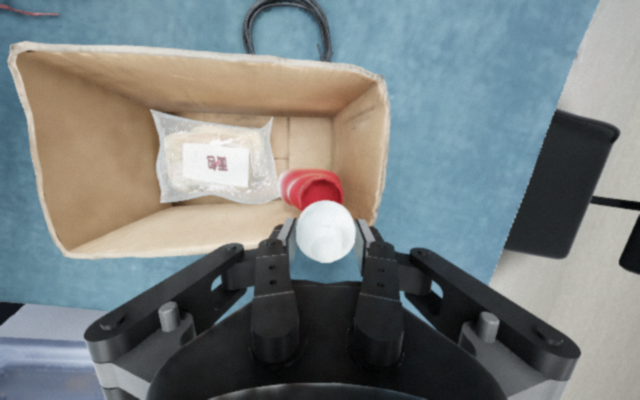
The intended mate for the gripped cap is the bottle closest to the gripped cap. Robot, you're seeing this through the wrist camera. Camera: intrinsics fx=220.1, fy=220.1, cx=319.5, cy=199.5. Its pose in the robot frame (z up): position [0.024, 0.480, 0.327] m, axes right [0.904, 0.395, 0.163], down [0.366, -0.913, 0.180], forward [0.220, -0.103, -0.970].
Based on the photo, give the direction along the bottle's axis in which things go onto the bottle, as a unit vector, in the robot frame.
[0.00, 0.00, -1.00]
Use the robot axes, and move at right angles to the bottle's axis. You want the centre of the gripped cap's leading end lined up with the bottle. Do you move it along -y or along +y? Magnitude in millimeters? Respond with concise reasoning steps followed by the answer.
Move right ≈ -0.3 mm, along [0.92, 0.40, 0.00]
Move down in the image ≈ -17.9 mm, along [0.40, -0.92, 0.00]
y: -0.3 × 0.4 + -17.9 × -0.92 = 16.3 mm
Final answer: +y, 16.3 mm
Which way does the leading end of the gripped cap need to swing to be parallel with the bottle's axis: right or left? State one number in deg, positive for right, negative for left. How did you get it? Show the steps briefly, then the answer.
Leading end at (325, 227)
30 mm back along its center line: (325, 245)
If it were straight, that would be at (334, 241)
The difference has a component of 8.9 px left
At about 1.6 px/mm, that's 8.9 / 1.6 = 5.6 mm
Its back end leans asin(5.6 / 30) = 11° that way, so its leading end points right
Final answer: -11
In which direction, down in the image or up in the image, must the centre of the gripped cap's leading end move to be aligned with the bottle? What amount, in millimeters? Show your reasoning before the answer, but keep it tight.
Leading end at (325, 227), bottle at (321, 199)
Gap along the axis ≈ 15.9 mm
Pushed straight on, it lands at (321, 221)
Its miss has a component of 21.6 px down in the image
Scale that way ≈ 1.21 px/mm
Offset = 21.6 / 1.21 = 17.9 mm
Final answer: up, 17.9 mm
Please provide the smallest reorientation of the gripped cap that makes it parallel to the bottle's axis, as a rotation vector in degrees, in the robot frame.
[-8, 8, 0]
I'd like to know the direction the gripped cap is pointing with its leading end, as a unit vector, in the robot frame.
[0.14, 0.14, -0.98]
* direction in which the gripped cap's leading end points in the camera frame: [0.02, -0.25, 0.97]
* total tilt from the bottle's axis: 11 deg
